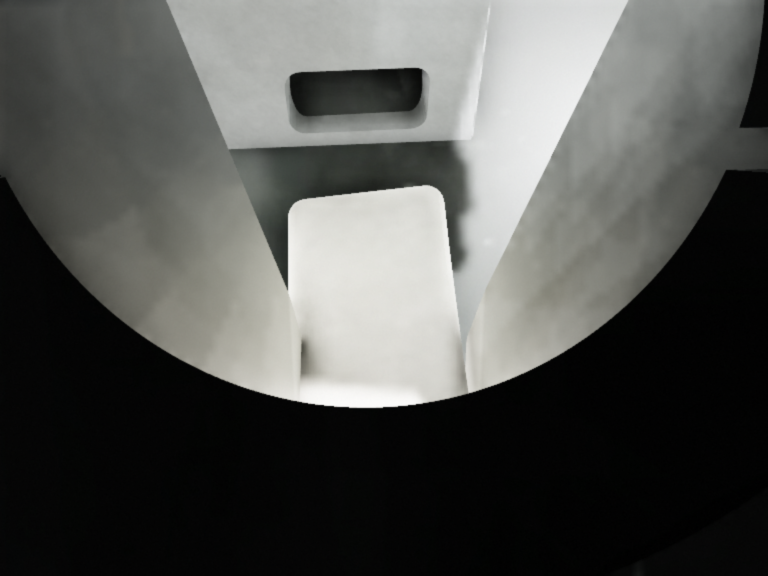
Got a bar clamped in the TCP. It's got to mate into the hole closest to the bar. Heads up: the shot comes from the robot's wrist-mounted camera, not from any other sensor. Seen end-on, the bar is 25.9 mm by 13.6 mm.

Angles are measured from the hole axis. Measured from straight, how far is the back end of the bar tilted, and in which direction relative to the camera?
8°, away from the camera

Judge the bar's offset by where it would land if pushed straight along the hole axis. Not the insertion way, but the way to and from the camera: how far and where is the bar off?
2.2 mm too far from the camera

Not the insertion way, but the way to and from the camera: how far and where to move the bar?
2.2 mm closer to the camera

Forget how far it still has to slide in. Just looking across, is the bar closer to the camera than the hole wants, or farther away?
farther away

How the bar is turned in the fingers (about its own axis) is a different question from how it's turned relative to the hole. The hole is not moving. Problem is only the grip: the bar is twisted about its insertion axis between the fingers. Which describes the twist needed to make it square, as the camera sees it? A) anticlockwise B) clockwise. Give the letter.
B

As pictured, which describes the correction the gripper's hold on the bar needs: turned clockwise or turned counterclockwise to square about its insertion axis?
It needs to be turned clockwise.

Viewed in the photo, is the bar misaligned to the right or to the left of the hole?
Right

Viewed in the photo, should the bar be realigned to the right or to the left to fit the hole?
Left

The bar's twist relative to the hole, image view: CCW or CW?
CCW
